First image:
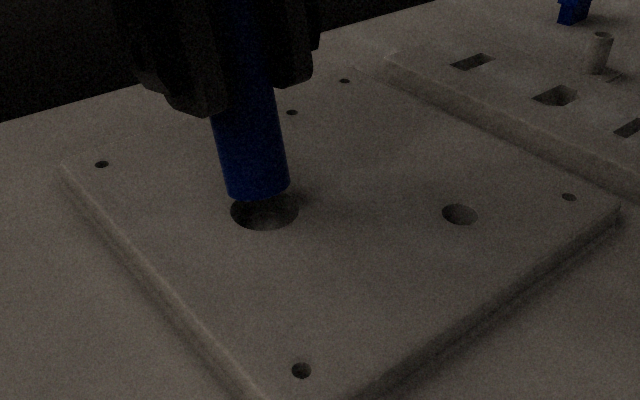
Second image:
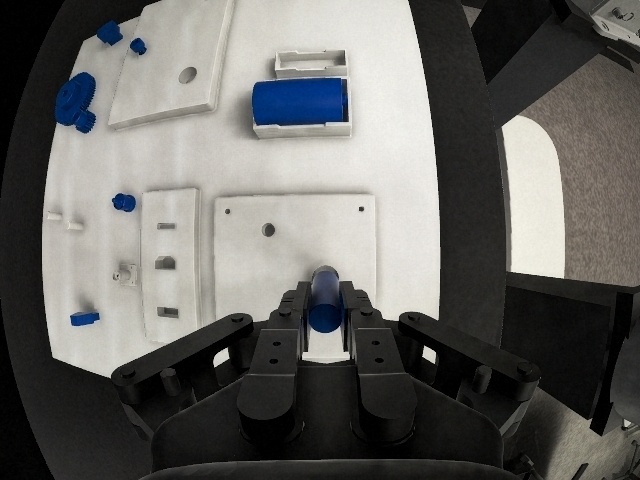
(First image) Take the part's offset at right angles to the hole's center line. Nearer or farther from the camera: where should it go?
nearer

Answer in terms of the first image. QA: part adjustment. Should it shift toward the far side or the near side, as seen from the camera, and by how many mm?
Near side, 1.4 mm

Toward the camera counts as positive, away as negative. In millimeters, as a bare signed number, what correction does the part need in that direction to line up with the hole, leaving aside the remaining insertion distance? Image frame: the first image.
1.4

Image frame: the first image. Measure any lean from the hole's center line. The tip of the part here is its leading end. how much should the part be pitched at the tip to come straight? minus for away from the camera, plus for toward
-11°

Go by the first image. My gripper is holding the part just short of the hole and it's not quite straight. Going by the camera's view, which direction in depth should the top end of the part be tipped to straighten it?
Toward the camera

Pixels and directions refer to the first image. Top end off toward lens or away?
away

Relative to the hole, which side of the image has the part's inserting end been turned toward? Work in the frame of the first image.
Right

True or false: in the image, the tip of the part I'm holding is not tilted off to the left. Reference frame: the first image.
True

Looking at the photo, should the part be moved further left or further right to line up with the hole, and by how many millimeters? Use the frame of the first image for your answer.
Further right, 1.1 mm

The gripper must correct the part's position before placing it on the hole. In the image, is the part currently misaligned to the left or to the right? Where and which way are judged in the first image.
To the left
